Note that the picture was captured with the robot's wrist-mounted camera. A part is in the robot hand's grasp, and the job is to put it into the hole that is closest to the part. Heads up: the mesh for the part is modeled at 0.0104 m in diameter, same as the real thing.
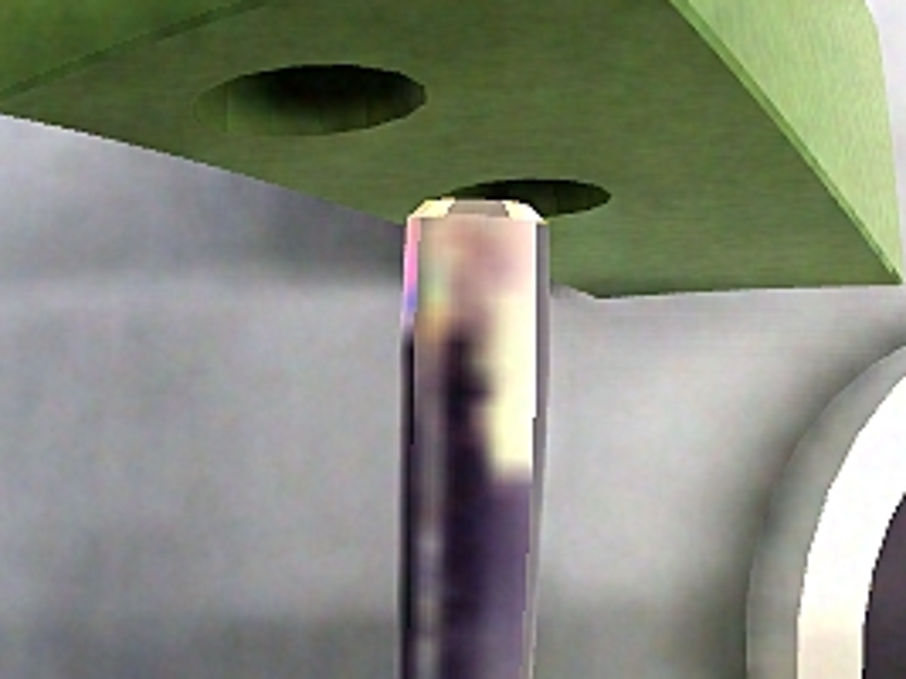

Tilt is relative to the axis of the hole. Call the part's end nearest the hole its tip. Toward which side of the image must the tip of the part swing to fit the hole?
Left
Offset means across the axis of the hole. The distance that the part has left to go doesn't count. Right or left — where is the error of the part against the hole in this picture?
Right
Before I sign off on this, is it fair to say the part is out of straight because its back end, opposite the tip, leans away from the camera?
Yes
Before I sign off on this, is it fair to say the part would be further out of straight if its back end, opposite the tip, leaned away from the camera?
Yes
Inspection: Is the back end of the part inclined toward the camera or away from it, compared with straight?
The back end is inclined 8° away from the camera.
